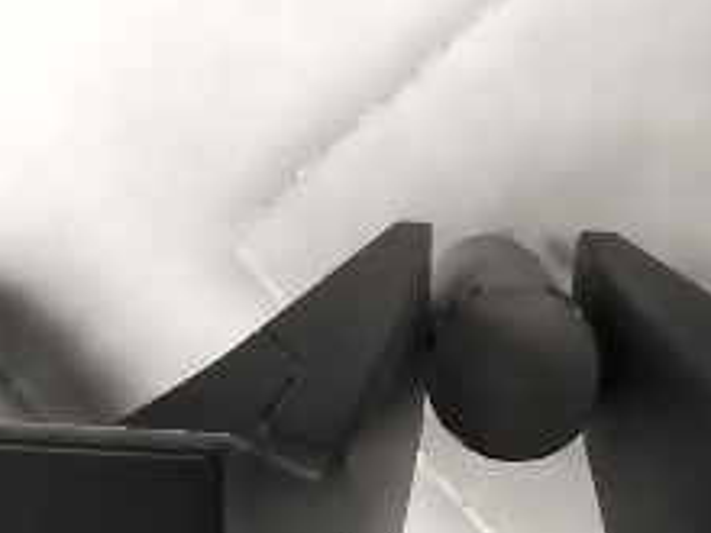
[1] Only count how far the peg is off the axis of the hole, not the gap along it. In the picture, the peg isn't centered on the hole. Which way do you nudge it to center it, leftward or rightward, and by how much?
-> Rightward, 3.4 mm
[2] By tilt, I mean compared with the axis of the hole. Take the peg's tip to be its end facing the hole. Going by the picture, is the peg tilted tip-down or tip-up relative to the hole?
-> tip-up
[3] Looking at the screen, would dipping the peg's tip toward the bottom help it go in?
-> Yes
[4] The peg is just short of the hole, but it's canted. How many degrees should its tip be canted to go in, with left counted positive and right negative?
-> +4.6°
